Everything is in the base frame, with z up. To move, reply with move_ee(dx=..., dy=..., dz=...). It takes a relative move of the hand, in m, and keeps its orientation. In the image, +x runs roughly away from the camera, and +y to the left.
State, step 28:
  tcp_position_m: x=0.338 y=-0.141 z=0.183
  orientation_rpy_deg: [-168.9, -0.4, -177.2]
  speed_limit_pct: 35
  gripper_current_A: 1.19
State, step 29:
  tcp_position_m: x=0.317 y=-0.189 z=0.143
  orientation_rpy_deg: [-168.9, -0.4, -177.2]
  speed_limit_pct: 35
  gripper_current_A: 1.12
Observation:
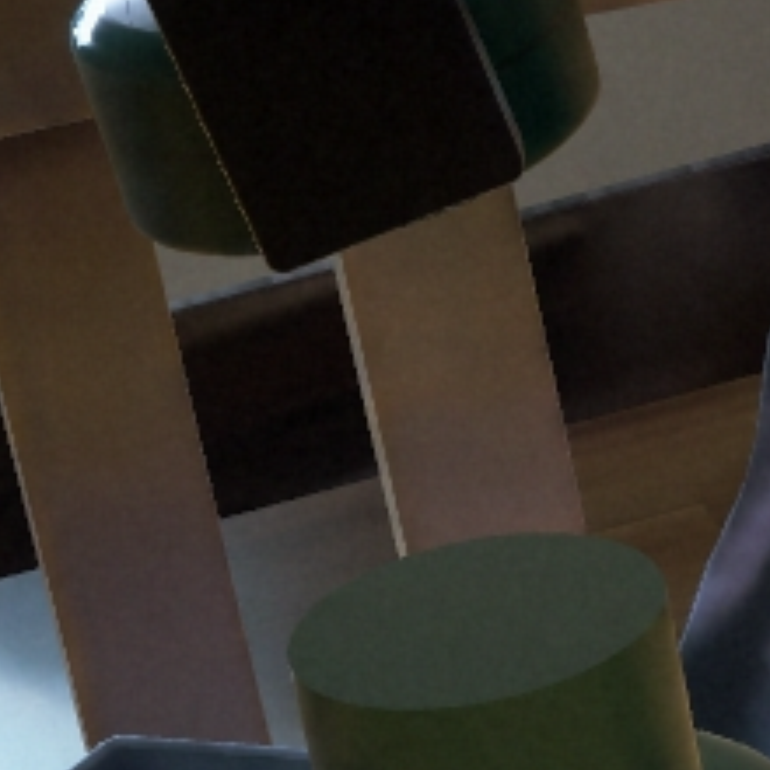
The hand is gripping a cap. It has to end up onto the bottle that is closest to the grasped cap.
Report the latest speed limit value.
35%

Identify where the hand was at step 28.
x=0.338 y=-0.141 z=0.183

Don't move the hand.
move_ee(dx=0.000, dy=0.000, dz=0.000)

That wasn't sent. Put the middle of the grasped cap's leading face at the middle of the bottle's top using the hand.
move_ee(dx=-0.017, dy=-0.003, dz=-0.035)
